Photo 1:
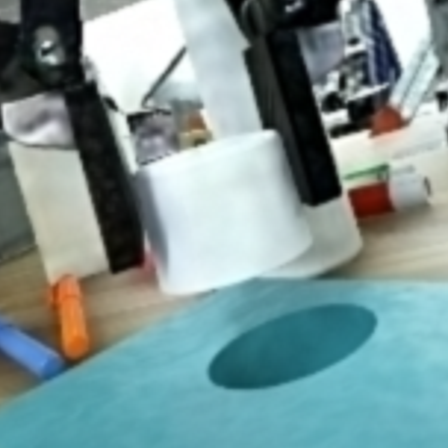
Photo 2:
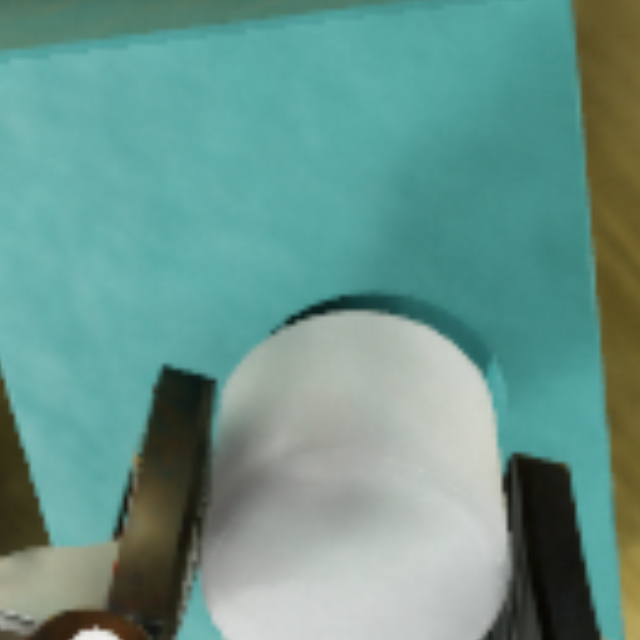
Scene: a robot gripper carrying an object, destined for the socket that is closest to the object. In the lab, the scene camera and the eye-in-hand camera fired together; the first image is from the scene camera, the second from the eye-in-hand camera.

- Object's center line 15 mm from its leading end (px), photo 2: (355, 512)
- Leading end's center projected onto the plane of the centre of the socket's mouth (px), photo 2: (358, 345)
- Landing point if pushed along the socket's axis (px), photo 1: (259, 339)
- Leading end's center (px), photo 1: (237, 262)
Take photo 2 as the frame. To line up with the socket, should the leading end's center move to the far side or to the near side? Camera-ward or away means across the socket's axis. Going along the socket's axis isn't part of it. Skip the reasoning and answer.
Far side
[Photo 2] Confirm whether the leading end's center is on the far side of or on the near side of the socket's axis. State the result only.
Near side
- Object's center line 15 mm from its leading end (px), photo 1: (218, 196)
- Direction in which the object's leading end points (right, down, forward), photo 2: [-0.02, -0.39, 0.92]
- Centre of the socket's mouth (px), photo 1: (292, 342)
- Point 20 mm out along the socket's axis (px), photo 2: (373, 505)
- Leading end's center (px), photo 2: (356, 427)
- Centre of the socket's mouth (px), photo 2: (373, 405)
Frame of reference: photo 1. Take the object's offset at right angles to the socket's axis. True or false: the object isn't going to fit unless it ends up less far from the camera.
True
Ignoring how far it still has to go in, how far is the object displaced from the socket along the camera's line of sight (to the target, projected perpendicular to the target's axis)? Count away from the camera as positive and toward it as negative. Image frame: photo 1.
+7.8 mm
